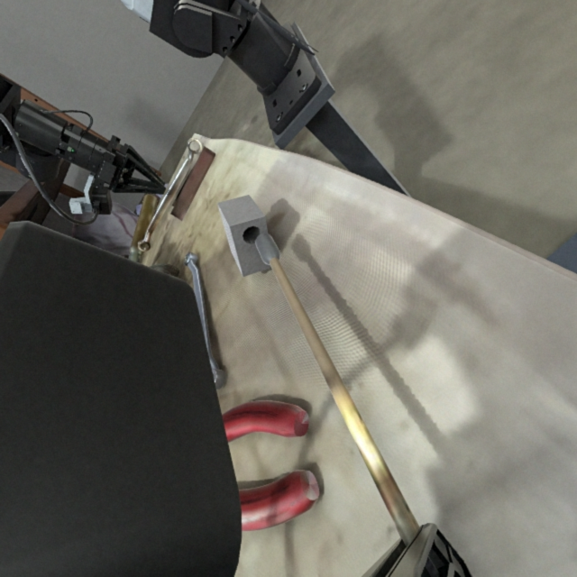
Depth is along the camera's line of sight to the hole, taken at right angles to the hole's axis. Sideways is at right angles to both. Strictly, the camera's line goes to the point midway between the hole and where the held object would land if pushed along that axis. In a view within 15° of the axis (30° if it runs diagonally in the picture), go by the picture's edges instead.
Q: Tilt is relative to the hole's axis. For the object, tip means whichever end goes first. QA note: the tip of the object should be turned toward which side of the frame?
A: Left
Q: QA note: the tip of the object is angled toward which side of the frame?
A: Right
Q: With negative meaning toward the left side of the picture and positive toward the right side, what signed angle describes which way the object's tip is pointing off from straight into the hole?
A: +4°
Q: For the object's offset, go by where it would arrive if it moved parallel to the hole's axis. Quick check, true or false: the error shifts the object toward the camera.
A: False
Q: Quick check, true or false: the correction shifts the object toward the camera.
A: True
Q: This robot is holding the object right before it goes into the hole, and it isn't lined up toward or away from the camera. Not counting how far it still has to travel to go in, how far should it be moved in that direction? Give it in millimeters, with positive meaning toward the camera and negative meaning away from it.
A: +3 mm
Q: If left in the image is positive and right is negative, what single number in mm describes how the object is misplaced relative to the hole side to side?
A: -5 mm
